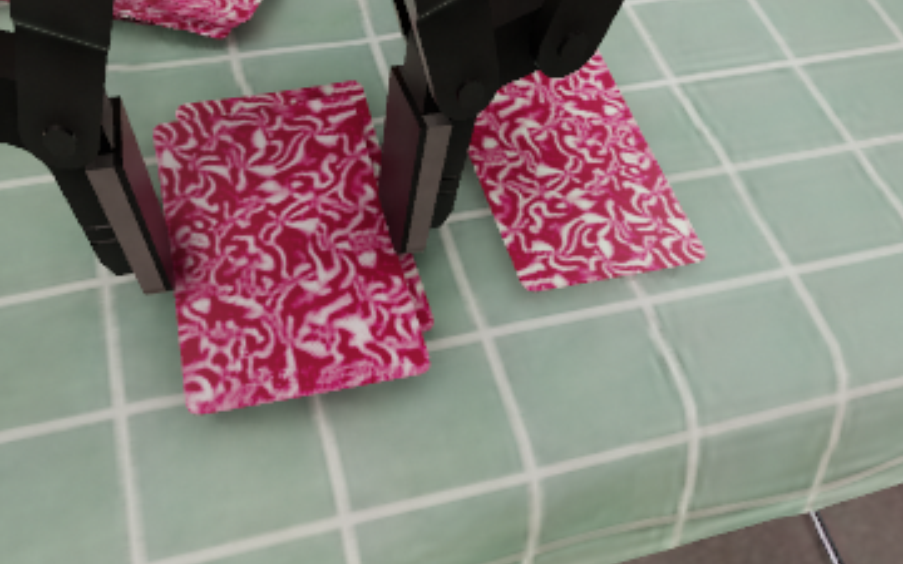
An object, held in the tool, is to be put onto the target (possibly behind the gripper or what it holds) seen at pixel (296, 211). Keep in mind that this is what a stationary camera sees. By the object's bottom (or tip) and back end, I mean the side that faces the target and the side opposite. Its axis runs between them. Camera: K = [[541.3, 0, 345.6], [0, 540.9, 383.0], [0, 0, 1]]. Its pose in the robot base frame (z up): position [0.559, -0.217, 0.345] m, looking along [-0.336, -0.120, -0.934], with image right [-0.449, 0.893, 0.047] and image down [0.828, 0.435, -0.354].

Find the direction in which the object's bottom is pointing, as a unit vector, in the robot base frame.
[0.00, 0.01, -1.00]

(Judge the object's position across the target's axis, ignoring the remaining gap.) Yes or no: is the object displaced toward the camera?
Yes

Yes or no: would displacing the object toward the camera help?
No

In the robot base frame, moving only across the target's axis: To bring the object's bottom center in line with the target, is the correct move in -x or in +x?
-x

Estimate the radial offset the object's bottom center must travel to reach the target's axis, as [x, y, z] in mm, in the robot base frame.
[-14.5, -3.9, 0.0]

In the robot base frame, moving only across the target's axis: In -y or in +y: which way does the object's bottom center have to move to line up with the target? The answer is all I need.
-y

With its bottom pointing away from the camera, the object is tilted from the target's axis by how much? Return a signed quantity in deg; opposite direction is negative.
0
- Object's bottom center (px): (282, 243)
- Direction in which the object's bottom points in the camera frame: [-0.04, 0.36, 0.93]
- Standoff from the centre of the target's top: 6 mm
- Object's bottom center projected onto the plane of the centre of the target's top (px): (283, 256)
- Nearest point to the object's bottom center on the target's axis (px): (295, 196)
